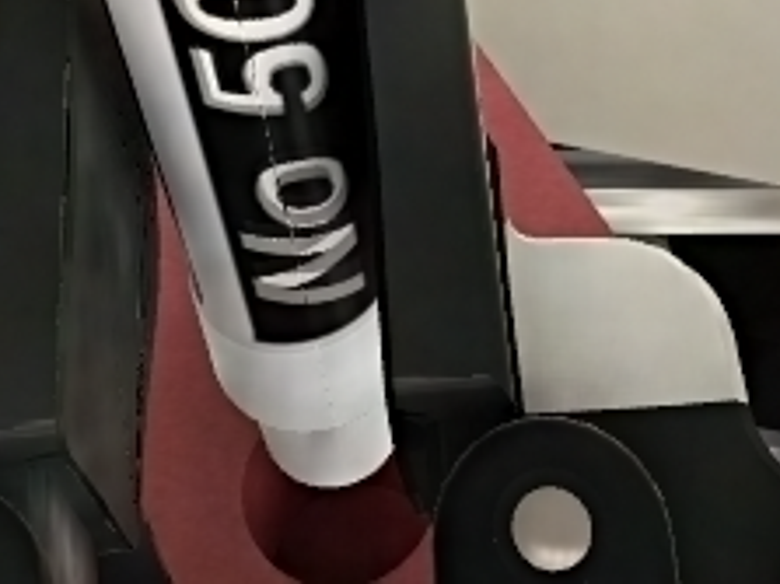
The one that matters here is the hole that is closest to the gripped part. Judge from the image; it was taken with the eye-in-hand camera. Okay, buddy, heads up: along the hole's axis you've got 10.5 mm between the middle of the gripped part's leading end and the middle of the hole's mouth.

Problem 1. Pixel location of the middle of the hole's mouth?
(338, 486)
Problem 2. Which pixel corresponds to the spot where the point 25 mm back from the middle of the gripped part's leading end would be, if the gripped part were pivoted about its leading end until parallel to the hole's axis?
(292, 264)
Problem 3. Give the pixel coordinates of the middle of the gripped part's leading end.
(331, 422)
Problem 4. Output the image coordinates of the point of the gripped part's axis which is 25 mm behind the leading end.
(290, 246)
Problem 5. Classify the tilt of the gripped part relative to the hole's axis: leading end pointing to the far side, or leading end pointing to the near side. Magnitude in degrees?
4 degrees to the near side
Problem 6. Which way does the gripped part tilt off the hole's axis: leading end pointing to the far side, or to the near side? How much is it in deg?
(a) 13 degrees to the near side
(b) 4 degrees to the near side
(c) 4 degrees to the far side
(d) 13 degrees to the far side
b
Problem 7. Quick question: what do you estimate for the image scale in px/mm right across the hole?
11.0
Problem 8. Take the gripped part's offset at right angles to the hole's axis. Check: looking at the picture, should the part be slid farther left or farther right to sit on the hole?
Farther left
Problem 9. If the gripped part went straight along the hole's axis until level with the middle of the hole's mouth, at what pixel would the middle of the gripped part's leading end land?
(346, 478)
